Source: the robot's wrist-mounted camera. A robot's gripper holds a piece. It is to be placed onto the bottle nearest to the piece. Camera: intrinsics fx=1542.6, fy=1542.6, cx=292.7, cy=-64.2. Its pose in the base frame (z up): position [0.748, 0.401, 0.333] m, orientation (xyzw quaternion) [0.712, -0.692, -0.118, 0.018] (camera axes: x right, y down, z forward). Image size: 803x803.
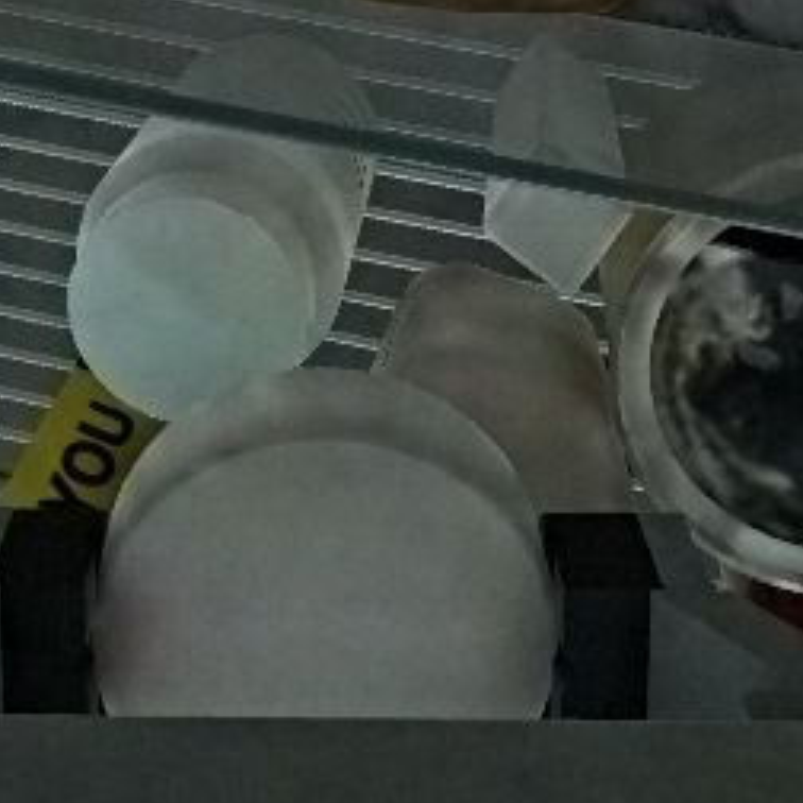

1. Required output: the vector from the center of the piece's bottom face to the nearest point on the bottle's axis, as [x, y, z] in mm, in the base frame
[-13.0, 33.7, 0.0]
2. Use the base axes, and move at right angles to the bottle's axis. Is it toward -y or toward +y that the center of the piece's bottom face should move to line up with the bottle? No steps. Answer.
+y
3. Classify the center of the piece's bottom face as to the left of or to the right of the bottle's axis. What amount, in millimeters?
Right, 28.1 mm
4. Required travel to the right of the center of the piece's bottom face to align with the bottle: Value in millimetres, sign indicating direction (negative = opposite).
-28.1
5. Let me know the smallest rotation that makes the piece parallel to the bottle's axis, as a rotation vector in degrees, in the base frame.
[-8, 1, 0]
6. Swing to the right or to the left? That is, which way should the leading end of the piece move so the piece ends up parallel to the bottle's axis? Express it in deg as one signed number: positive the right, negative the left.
7
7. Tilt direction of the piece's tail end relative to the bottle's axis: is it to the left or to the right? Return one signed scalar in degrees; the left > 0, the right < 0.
-7
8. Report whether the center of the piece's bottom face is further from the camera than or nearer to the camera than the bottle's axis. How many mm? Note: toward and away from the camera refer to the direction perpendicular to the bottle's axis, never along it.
Nearer, 22.6 mm
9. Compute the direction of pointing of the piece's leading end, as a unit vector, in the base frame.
[0.01, 0.13, -0.99]
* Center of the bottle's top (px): [185, 311]
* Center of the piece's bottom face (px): [322, 567]
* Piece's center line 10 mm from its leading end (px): [323, 627]
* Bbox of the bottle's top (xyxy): [66, 196, 307, 424]
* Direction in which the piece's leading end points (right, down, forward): [0.01, -0.20, 0.98]
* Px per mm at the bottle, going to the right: 6.0
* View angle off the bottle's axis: 27°
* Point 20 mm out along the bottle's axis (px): [158, 367]
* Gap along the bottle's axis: 87.0 mm
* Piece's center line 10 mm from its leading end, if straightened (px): [310, 625]
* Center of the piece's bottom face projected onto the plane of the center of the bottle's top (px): [389, 252]
